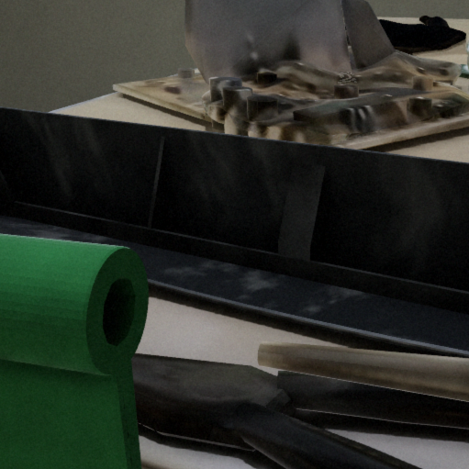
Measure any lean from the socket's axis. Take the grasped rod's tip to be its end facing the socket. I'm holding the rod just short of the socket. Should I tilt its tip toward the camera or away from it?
Toward the camera.
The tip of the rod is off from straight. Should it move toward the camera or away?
toward
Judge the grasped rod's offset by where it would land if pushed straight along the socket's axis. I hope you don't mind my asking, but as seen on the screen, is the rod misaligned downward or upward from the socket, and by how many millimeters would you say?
Downward, 4 mm
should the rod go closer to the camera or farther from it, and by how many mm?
closer to the camera, 2 mm
